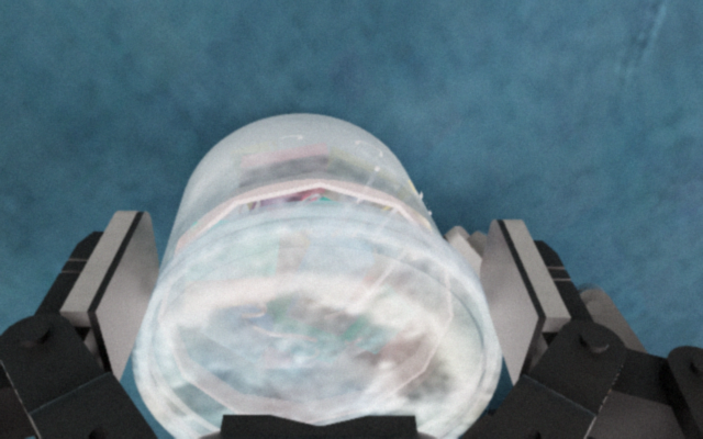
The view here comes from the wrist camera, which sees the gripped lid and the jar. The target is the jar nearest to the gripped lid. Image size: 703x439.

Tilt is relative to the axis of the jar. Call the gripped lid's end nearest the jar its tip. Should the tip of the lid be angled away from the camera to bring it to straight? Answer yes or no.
yes

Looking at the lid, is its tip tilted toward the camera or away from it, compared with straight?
toward

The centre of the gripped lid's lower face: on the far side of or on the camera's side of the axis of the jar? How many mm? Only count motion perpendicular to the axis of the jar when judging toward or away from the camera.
0 mm

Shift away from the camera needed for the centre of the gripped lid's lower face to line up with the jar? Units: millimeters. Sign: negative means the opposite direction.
0

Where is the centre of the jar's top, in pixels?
(310, 318)

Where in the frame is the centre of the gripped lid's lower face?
(320, 346)

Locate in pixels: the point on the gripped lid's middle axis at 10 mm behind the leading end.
(319, 372)

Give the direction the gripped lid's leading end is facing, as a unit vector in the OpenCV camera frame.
[-0.03, -0.56, 0.83]

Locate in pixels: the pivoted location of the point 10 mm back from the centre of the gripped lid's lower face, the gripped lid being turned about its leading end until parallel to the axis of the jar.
(322, 369)

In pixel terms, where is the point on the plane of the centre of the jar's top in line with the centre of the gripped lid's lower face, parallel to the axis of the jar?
(316, 316)

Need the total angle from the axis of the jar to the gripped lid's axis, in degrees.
8.3
